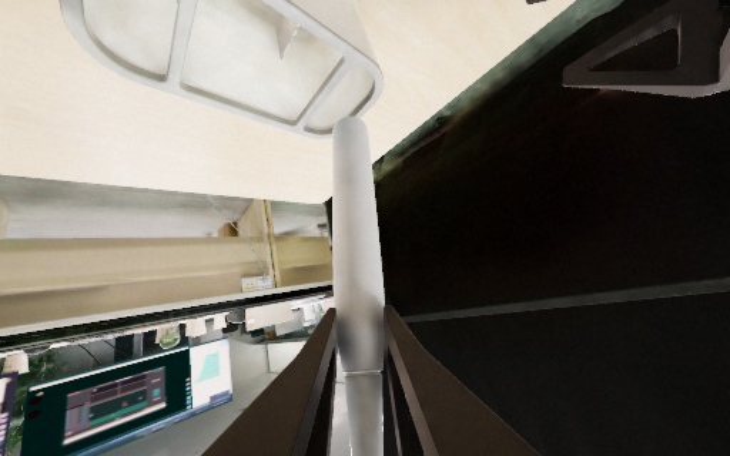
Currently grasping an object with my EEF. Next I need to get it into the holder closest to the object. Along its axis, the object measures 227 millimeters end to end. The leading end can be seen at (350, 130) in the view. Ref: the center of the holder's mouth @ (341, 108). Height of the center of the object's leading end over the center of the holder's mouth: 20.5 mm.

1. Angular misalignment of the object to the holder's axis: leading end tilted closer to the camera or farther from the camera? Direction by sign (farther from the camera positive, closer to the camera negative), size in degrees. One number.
+14

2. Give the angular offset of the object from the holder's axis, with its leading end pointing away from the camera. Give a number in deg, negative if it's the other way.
+14

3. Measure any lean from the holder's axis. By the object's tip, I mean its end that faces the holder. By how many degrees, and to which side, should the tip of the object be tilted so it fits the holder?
8° to the left

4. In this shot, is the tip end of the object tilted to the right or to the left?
It's tilted to the right.

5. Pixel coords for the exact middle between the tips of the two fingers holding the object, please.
(360, 316)

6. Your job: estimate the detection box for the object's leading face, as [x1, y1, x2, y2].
[332, 115, 367, 144]

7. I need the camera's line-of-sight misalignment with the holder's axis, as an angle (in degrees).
48°

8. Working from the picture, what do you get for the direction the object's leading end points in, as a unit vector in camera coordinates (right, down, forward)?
[-0.06, -0.87, 0.49]

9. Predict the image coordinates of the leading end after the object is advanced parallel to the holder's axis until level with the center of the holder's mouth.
(344, 106)

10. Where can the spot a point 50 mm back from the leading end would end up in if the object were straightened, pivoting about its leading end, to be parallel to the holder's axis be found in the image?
(366, 195)
